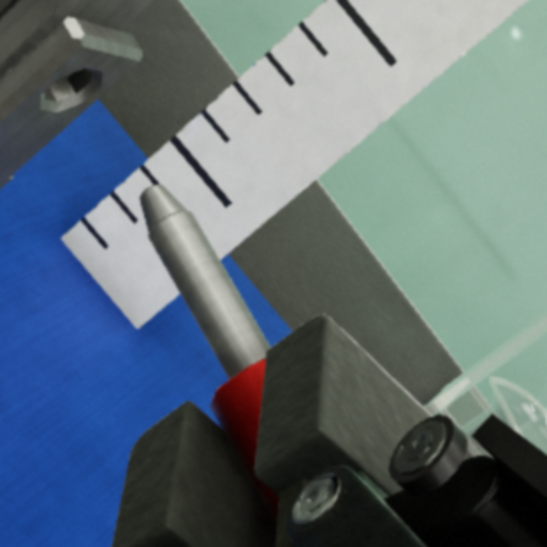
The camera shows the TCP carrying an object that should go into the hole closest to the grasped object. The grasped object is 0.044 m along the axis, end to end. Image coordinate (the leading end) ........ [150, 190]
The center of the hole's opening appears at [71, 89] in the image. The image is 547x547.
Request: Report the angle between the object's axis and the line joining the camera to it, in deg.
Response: 69°
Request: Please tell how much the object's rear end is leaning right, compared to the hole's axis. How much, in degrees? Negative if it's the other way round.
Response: -1
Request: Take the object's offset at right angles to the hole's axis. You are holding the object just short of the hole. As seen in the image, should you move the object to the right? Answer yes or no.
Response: No
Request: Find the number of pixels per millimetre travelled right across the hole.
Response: 9.6
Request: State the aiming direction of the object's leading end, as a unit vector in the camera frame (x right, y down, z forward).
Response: [-0.50, -0.83, 0.22]
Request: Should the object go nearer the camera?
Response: No
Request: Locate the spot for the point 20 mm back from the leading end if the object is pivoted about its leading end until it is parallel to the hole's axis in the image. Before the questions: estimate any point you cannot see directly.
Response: [249, 358]
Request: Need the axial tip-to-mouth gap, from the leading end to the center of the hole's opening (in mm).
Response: 15.2 mm
